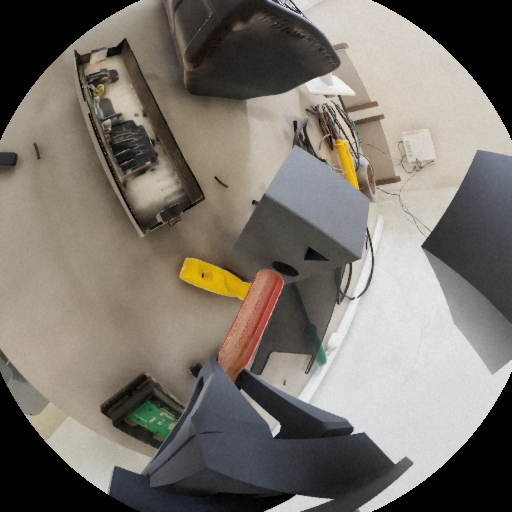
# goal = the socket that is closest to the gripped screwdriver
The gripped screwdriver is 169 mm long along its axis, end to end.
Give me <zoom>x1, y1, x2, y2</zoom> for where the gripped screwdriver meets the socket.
<zoom>180, 220, 320, 360</zoom>
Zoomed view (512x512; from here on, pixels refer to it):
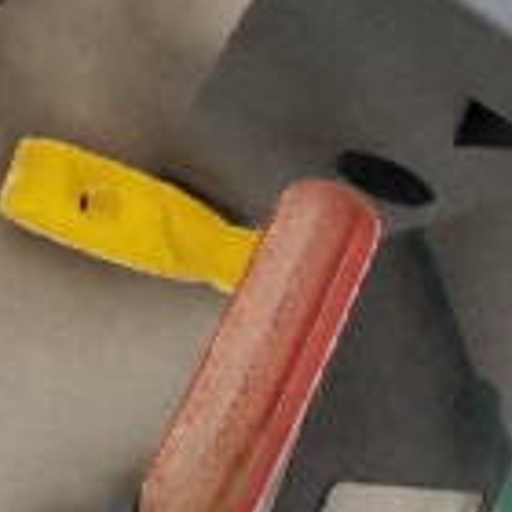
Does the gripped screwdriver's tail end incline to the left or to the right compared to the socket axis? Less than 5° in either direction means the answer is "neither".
neither
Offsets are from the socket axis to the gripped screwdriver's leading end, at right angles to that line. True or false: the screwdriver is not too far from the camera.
True
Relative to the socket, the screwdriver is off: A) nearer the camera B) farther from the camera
A
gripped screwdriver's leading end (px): (341, 189)
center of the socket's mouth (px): (382, 180)
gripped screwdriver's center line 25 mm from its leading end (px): (282, 321)
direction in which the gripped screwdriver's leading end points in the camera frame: [0.41, -0.83, 0.37]
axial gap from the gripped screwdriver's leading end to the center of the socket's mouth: 5.8 mm
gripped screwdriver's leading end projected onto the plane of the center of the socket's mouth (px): (354, 161)
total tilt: 1°
